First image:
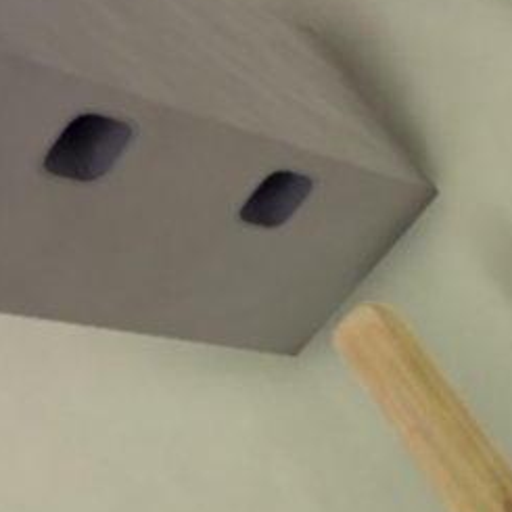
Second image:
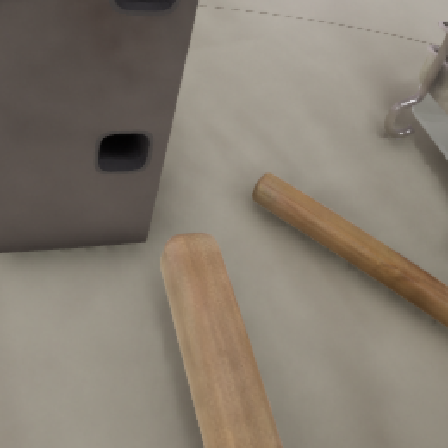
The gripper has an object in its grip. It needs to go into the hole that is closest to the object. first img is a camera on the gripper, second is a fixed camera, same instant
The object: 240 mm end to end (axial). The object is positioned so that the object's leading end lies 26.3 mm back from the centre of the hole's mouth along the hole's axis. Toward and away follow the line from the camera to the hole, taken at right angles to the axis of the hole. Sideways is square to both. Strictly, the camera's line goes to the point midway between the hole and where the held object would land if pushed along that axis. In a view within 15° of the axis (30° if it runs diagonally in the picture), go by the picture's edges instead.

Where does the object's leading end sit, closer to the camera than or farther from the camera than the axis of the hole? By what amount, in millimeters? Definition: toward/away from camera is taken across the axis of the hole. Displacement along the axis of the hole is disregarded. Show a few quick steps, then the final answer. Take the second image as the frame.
The second image: leading end at (185, 243), hole at (123, 153)
The first image: leading end at (357, 317), hole at (276, 199)
Let g be the gap along the axis, d the offset away from the second image's camera, and s the offset to the right in the second image
s ≈ 5.5 mm
In the second image it looks 13.8 mm out along the axis: 0.69 g + 0.72 d - 0.03 s = 13.8
In the first image it looks -0.1 mm across the axis (right is positive): 0.7 d + 0.72 s = -0.1
Solving: g = 26.3 mm, d = -5.8 mm
Final answer: 5.8 mm closer

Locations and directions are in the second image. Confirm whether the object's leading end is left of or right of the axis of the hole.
right

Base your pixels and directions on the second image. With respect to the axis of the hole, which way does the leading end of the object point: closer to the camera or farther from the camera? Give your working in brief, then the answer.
If it were straight, the object would be seen about 57° from end-on
It's seen about 59° from end-on
Its back end leans 59 - 57 = 2° farther from the camera, so its leading end points closer to the camera
Final answer: closer

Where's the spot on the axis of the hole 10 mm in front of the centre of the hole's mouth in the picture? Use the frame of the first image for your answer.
(313, 252)

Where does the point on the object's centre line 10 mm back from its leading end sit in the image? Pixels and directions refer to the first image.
(402, 380)

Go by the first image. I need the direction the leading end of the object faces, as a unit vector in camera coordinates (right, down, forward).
[-0.51, -0.73, 0.45]

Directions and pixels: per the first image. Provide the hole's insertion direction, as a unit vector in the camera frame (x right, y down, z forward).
[-0.49, -0.72, 0.49]

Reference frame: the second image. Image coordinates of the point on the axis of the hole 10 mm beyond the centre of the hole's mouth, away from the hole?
(133, 193)

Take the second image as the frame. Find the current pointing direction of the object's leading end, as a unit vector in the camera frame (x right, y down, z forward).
[-0.20, -0.76, 0.62]

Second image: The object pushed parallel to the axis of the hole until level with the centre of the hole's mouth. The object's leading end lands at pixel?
(146, 121)

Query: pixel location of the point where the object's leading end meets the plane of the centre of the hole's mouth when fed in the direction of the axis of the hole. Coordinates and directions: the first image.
(254, 170)

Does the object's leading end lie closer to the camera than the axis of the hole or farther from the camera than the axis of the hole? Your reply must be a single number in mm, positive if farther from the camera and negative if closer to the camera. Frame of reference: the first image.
-8.0

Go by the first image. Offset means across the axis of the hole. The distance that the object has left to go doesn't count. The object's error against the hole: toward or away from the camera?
Toward
